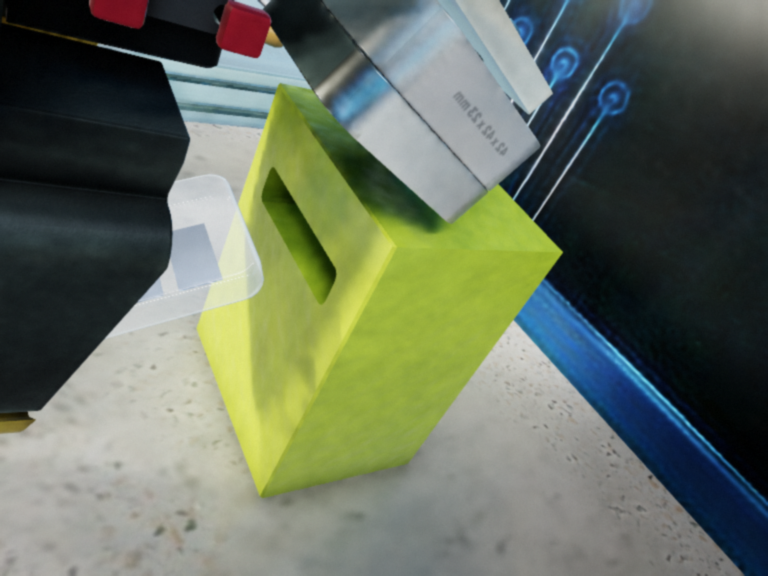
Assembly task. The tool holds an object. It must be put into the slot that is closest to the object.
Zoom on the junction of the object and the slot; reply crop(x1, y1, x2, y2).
crop(140, 150, 410, 420)
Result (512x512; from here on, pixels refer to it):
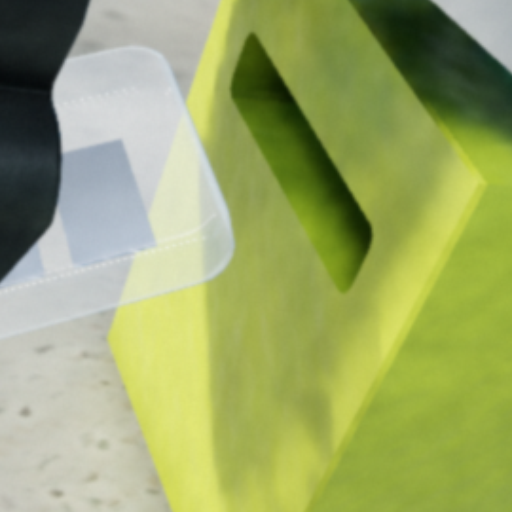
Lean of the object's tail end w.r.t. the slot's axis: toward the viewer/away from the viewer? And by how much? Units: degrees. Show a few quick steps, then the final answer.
If it were straight, the object would be seen about 66° from end-on
It's seen about 84° from end-on
Its tail end leans 84 - 66 = 18° away from the viewer, so its leading end points toward the viewer
=> Away, 18 degrees
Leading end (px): (200, 146)
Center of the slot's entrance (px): (294, 155)
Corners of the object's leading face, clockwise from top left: (162, 40), (236, 220), (244, 266), (171, 85)
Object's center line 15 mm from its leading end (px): (69, 179)
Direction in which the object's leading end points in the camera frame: [0.92, -0.27, 0.28]
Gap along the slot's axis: 12.2 mm
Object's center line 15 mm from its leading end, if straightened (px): (71, 140)
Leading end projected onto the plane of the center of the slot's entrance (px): (294, 151)
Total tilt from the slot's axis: 25 degrees
